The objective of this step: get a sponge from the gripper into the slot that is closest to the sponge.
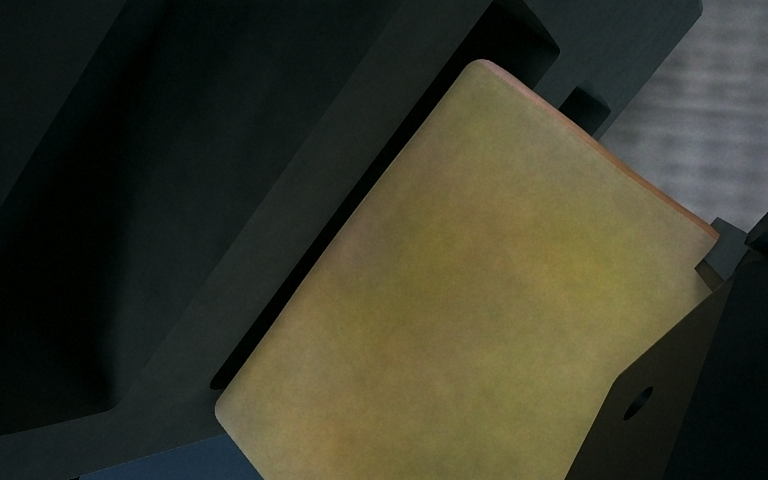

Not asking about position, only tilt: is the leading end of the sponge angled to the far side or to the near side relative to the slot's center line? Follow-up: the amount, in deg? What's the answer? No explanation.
far side, 1°
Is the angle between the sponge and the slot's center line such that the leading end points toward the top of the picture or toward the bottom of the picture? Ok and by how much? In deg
0°
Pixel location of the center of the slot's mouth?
(391, 213)
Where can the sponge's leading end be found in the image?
(368, 245)
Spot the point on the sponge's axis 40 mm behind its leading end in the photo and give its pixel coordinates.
(552, 421)
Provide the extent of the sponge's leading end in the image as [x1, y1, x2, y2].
[199, 46, 527, 409]
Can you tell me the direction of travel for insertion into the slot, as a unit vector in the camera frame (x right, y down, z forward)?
[-0.68, -0.64, 0.36]
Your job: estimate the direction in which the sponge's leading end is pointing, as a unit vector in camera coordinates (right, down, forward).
[-0.67, -0.64, 0.37]
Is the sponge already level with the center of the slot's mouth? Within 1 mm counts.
yes
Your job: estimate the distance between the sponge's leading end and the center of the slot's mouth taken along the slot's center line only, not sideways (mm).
0.4 mm
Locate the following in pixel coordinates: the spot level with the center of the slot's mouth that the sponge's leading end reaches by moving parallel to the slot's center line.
(367, 243)
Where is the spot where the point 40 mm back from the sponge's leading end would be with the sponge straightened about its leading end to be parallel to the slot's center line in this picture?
(553, 420)
